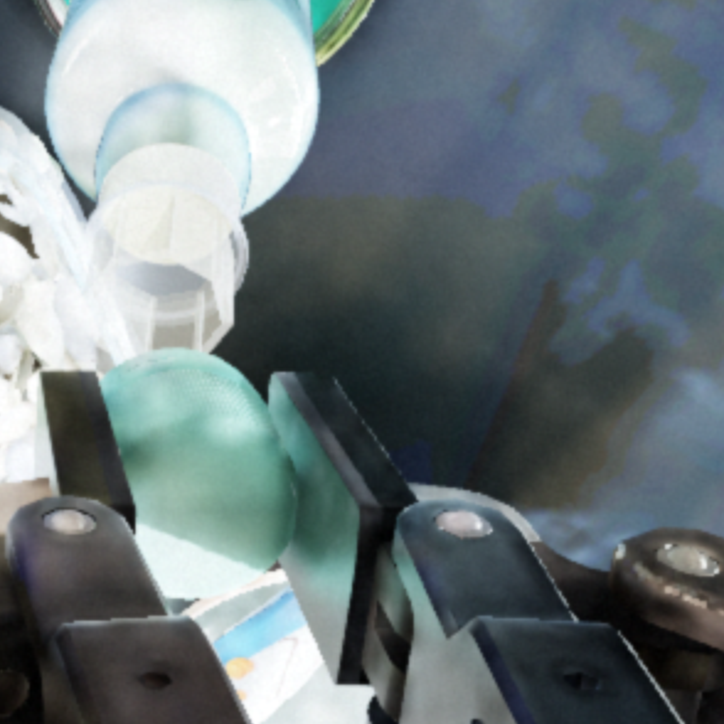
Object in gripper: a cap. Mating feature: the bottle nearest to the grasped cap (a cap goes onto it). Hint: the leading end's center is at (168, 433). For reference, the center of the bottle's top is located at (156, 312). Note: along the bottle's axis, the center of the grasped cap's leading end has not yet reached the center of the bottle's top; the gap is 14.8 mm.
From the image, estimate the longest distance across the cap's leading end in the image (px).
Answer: 189 px
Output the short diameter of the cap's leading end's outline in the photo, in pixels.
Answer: 166 px
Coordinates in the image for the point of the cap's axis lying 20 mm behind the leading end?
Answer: (196, 509)
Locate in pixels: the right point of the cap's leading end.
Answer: (262, 435)
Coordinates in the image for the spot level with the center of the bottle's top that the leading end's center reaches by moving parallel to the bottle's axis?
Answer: (174, 368)
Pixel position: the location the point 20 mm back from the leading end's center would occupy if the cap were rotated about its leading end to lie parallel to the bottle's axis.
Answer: (160, 537)
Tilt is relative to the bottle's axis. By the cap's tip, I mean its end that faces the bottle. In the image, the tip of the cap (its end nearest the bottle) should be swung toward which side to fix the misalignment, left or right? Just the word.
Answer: right
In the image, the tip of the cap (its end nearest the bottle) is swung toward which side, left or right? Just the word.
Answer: left
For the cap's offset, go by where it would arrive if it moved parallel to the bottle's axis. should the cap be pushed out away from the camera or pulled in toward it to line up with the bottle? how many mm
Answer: pulled in toward the camera, 9.3 mm
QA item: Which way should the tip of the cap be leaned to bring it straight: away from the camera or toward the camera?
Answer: The tip should be leaned 13° toward the camera.
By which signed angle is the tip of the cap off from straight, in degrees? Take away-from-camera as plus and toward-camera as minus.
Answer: +13°
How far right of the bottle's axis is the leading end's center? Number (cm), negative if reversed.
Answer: +0.32
